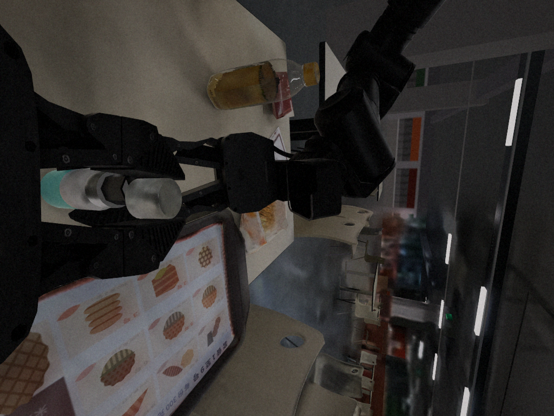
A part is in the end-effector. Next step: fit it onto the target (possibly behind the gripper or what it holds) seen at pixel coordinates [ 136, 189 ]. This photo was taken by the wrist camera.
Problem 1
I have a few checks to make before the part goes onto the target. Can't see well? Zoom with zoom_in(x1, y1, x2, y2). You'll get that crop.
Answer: zoom_in(80, 160, 180, 260)
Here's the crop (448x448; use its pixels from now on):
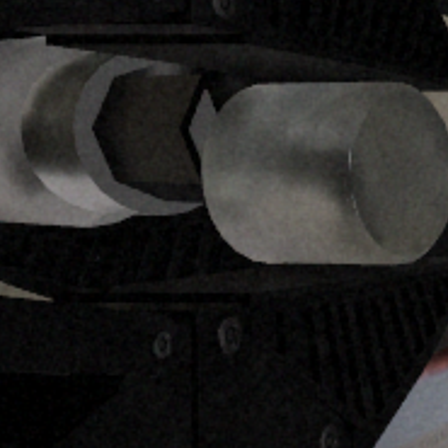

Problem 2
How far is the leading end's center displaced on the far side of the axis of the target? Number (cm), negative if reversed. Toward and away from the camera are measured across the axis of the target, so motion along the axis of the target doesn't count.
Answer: 0.0

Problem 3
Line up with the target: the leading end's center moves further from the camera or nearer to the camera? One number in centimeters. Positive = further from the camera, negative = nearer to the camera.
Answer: 0.0

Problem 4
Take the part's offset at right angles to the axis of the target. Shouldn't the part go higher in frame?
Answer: Yes

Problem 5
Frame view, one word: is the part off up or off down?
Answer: down

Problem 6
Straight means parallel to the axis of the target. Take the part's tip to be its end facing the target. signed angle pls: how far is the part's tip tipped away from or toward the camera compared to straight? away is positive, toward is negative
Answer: -13°

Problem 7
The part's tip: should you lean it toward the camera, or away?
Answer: away

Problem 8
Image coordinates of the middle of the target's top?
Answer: (251, 131)

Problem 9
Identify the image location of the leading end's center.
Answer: (273, 173)

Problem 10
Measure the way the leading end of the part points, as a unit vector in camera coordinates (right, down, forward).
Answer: [-0.98, -0.01, 0.22]

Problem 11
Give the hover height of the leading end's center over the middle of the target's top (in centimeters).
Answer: 0.5 cm

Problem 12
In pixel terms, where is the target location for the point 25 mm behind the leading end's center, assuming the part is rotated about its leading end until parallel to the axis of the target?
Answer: (379, 176)

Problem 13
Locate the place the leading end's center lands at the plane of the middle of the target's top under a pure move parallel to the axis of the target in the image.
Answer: (252, 173)
